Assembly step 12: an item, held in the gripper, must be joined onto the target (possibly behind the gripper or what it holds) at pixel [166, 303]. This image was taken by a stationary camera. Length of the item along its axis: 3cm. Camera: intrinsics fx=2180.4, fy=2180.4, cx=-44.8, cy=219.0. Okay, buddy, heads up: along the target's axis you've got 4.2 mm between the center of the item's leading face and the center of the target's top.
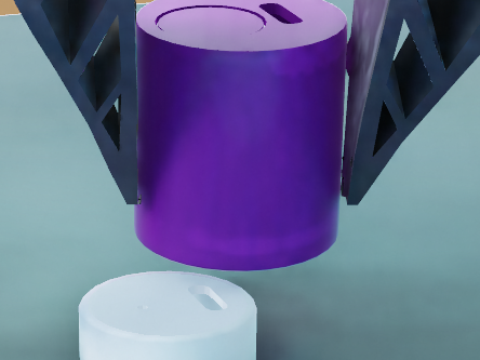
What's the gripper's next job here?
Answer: Shift the item 9.0 mm to the left and 15.4 mm nearer to the camera. Then push it straight on.
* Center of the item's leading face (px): [235, 230]
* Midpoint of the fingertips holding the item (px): [234, 172]
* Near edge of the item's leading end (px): [236, 272]
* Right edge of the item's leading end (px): [338, 232]
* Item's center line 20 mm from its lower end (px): [238, 90]
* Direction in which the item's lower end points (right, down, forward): [0.03, 0.92, 0.39]
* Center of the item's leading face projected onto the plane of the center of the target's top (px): [235, 259]
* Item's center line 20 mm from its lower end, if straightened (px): [236, 89]
